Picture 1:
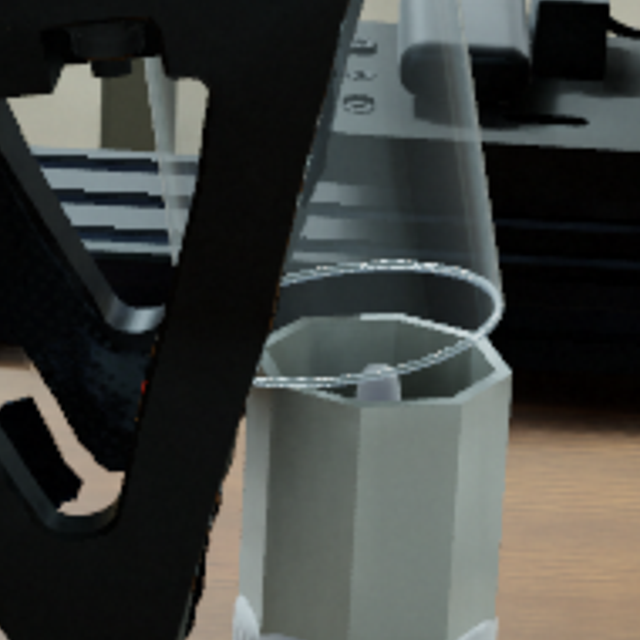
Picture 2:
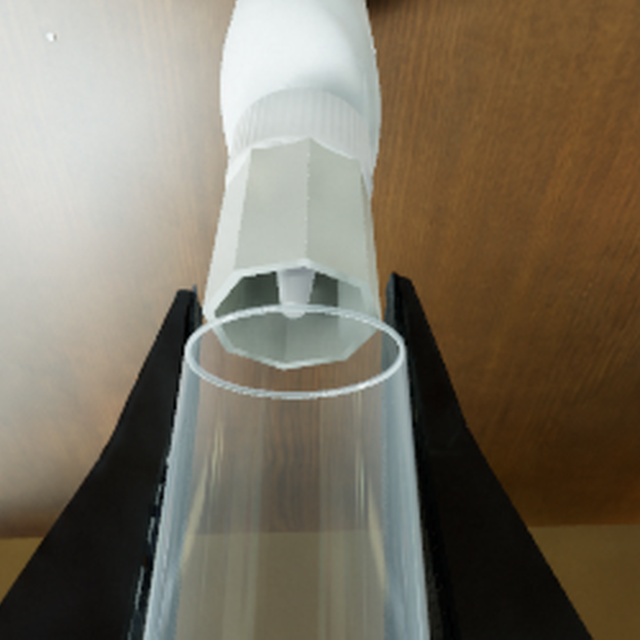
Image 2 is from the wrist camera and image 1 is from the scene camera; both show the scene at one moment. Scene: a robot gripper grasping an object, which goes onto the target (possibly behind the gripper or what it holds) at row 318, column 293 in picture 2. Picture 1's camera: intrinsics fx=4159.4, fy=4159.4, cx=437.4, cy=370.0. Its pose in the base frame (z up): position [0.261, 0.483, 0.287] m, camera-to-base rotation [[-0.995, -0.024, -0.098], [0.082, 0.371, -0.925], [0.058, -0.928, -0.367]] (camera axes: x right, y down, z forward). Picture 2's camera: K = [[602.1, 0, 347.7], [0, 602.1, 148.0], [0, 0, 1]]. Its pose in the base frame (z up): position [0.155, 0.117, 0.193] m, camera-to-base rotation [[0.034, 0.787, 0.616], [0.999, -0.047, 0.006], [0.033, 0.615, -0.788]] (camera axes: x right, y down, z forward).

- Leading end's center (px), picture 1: (344, 325)
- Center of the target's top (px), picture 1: (380, 359)
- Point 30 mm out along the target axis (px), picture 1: (397, 64)
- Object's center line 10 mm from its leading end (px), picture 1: (331, 229)
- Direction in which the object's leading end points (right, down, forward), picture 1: [0.12, 0.92, 0.37]
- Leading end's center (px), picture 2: (296, 355)
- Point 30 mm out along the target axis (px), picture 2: (282, 561)
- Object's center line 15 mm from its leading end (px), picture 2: (293, 471)
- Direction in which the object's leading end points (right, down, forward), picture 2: [-0.03, -0.75, 0.66]
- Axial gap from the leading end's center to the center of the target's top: 3.5 mm
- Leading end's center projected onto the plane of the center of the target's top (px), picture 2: (297, 334)
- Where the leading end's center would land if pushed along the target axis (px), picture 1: (342, 359)
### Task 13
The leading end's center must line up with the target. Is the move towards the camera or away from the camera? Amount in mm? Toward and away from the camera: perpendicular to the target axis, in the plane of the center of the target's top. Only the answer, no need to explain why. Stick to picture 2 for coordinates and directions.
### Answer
3.6 mm towards
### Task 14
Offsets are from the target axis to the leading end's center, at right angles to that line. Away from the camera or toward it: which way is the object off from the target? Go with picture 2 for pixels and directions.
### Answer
away
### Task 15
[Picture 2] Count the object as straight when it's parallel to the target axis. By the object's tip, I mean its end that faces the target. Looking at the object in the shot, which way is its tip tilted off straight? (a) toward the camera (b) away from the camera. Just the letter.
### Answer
a
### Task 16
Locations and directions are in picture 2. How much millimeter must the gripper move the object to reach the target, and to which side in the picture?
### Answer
0.6 mm to the left
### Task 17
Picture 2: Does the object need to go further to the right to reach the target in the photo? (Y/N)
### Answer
N
